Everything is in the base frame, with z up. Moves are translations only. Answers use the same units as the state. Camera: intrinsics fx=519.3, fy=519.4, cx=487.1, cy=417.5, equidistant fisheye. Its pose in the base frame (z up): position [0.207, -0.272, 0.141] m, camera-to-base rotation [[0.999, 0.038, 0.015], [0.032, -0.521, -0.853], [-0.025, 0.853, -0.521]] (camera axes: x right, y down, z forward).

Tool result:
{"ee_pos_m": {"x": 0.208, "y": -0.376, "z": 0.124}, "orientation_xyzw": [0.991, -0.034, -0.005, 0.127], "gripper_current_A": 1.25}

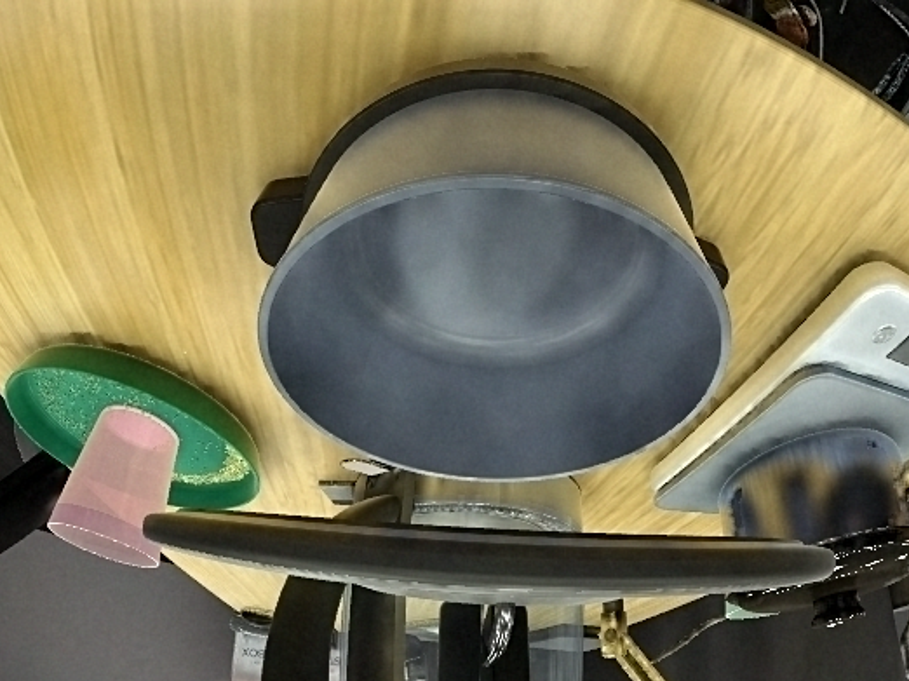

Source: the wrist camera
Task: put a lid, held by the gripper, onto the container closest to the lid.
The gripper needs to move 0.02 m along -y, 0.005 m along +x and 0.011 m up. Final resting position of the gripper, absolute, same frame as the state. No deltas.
{"x": 0.213, "y": -0.396, "z": 0.135}

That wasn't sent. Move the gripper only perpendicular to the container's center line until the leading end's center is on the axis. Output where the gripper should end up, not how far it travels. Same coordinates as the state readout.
{"x": 0.209, "y": -0.391, "z": 0.124}
